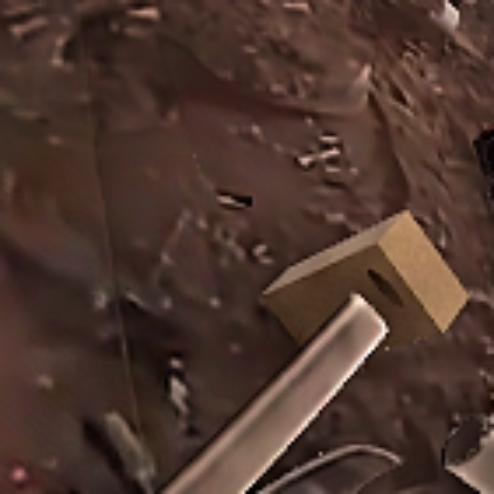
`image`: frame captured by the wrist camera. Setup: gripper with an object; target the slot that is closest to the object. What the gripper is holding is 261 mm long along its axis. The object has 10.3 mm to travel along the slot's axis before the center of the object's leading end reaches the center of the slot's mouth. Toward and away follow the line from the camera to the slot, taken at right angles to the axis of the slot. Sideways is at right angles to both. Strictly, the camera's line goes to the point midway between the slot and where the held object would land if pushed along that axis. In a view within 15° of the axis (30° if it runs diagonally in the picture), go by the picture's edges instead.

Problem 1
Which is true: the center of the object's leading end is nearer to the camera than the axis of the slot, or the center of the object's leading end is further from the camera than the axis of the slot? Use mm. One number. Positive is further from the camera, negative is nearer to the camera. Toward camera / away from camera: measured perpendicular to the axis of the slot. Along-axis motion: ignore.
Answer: -0.7

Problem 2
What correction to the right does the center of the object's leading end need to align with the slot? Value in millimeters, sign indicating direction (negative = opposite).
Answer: -1.1
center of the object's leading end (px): (370, 312)
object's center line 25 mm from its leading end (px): (315, 372)
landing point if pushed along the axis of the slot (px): (389, 289)
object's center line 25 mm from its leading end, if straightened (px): (315, 373)
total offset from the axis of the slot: 1.3 mm
